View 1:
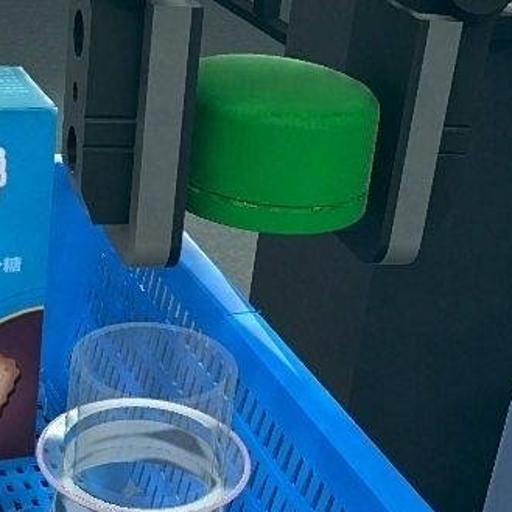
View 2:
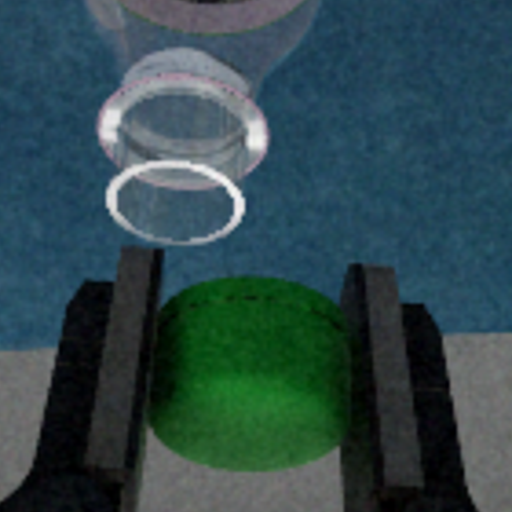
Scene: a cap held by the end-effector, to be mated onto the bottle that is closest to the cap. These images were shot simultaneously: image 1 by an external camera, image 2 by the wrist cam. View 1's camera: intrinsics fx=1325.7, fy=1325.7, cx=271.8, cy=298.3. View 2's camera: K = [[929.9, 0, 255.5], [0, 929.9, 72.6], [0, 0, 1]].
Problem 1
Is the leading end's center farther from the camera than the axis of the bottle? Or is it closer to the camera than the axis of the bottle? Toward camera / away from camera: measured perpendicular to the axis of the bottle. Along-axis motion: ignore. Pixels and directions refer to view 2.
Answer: closer

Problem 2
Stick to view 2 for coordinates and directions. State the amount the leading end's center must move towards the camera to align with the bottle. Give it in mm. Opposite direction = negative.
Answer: -3

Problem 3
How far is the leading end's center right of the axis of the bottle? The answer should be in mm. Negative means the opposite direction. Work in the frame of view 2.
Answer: 15

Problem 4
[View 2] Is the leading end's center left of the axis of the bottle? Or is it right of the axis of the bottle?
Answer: right

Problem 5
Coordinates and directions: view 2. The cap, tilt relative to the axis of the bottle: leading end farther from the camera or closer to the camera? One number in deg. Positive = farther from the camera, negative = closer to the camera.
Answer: 1
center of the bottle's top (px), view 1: x=155, y=361
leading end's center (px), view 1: x=262, y=193
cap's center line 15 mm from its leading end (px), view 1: x=276, y=94
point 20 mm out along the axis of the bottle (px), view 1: x=168, y=240
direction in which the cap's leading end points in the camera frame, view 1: [-0.14, 0.90, 0.42]
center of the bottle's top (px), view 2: x=175, y=205
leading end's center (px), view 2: x=251, y=330
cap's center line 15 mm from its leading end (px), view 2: x=249, y=420
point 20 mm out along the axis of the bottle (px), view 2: x=163, y=302
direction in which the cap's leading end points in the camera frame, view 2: [0.02, -0.69, 0.72]
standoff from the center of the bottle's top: 26 mm
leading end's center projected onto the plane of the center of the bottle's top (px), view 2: x=256, y=200
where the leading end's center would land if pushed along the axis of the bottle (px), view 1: x=240, y=346

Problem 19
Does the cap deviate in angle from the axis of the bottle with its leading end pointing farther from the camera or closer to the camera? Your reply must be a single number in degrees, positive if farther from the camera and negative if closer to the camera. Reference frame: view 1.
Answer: -1
